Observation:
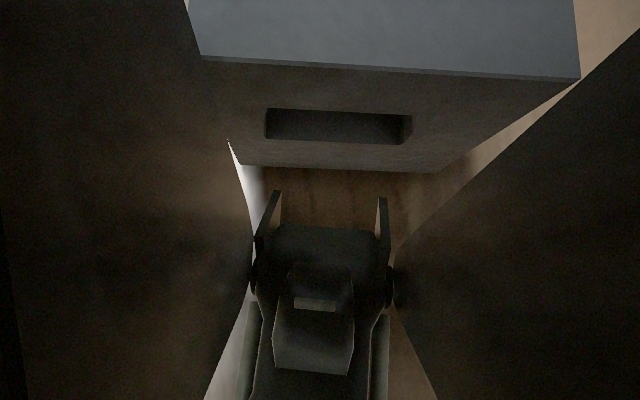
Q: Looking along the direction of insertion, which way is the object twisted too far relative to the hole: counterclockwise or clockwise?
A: counterclockwise
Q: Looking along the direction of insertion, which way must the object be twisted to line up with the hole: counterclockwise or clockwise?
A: clockwise
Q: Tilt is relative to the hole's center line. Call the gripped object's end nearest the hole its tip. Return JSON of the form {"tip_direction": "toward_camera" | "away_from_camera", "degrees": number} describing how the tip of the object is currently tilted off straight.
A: {"tip_direction": "away_from_camera", "degrees": 9}
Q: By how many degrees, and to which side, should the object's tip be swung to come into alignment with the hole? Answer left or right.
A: 4 degrees, left
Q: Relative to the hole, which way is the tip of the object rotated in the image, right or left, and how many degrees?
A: Right, 4 degrees
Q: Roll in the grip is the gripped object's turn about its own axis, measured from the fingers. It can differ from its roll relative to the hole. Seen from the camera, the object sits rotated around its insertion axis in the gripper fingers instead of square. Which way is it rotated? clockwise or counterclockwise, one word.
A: counterclockwise
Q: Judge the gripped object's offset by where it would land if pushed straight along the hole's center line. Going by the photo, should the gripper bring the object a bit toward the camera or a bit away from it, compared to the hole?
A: A bit toward the camera, 11.4 mm.
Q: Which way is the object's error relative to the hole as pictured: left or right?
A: Left
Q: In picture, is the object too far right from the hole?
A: No
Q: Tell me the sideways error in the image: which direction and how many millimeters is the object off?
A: Left, 2.1 mm
